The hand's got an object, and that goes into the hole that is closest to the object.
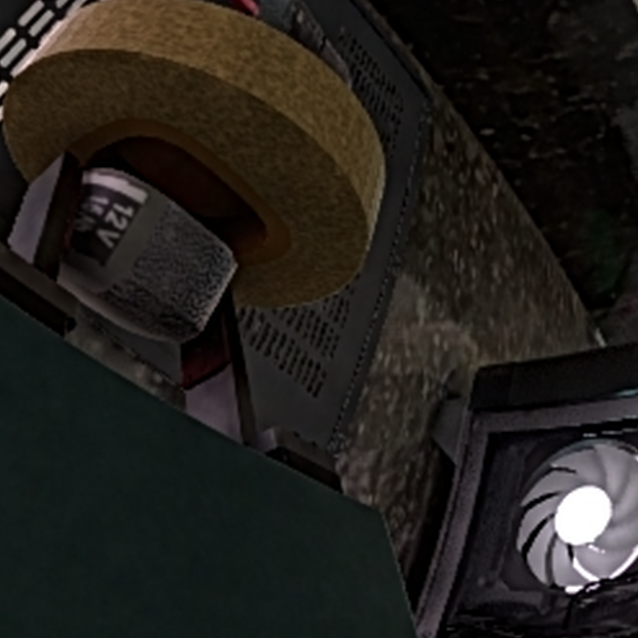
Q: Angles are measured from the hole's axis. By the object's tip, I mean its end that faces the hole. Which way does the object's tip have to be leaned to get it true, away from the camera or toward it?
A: Away
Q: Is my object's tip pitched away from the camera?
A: No.
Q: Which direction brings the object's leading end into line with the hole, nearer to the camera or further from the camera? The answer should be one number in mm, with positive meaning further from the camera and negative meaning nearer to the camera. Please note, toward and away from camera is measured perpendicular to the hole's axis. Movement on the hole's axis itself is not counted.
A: -3.4
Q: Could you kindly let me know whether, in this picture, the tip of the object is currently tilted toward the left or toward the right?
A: The tip is tilted toward the right.
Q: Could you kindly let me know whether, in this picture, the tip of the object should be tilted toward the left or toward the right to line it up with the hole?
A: The tip should be tilted toward the left.
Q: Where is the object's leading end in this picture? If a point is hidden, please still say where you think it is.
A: (152, 219)
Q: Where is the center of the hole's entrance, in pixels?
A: (170, 205)
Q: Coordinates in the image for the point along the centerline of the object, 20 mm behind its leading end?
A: (118, 274)
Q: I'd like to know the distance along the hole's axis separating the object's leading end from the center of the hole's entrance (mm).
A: 5.1
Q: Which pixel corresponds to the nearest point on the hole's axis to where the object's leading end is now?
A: (163, 218)
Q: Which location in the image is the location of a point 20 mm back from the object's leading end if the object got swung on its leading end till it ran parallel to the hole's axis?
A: (122, 272)
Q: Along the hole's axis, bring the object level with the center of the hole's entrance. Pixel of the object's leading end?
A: (159, 206)
